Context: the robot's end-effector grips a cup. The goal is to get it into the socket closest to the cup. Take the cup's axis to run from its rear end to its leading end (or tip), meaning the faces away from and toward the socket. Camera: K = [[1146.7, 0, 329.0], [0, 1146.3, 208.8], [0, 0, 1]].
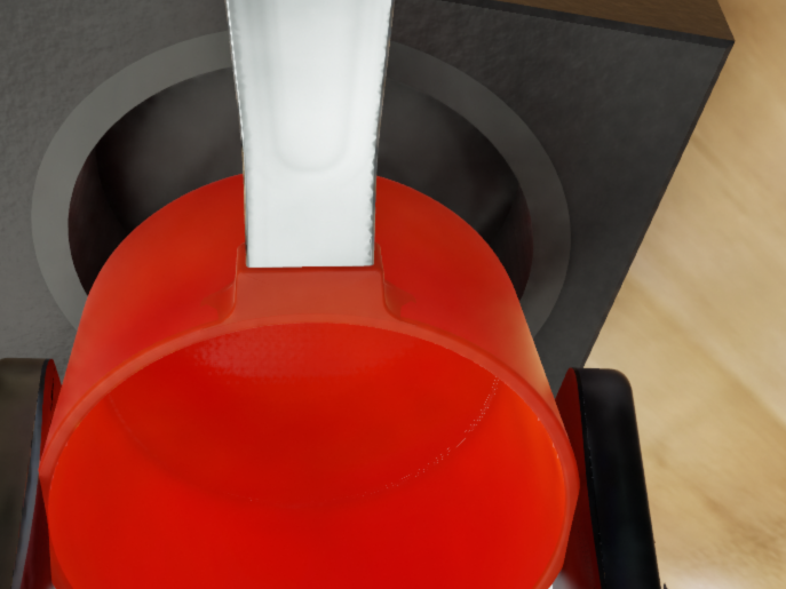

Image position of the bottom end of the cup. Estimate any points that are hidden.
[302, 348]
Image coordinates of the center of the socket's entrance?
[299, 257]
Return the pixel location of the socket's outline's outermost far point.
[288, 407]
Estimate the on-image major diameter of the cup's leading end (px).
433 px
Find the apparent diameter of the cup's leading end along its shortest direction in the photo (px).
340 px
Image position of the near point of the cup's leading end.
[315, 160]
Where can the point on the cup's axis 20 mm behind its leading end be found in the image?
[306, 450]
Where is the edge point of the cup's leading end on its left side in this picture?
[84, 340]
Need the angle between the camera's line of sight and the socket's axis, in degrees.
43°
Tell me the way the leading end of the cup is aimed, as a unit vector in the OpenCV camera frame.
[-0.04, -0.53, 0.85]
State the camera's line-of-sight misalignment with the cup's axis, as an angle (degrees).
39°
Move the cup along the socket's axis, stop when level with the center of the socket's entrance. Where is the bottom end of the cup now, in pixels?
[306, 292]
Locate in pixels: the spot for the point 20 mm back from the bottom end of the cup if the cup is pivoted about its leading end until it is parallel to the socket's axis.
[293, 466]
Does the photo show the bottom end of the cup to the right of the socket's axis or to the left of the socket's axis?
right
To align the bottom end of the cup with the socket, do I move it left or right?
left
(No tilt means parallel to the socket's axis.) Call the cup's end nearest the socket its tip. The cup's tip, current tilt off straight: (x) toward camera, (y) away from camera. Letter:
y
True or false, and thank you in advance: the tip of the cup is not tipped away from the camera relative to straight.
False
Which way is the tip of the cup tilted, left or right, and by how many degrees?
Left, 4 degrees
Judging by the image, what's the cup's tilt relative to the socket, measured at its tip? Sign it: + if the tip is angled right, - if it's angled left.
-4°
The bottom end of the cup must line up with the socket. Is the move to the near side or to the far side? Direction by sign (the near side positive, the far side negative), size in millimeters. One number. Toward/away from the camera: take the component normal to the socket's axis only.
6.8
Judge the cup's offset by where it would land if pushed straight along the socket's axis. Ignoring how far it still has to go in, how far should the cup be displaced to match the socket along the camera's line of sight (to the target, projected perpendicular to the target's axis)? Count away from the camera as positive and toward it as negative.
-6.8 mm
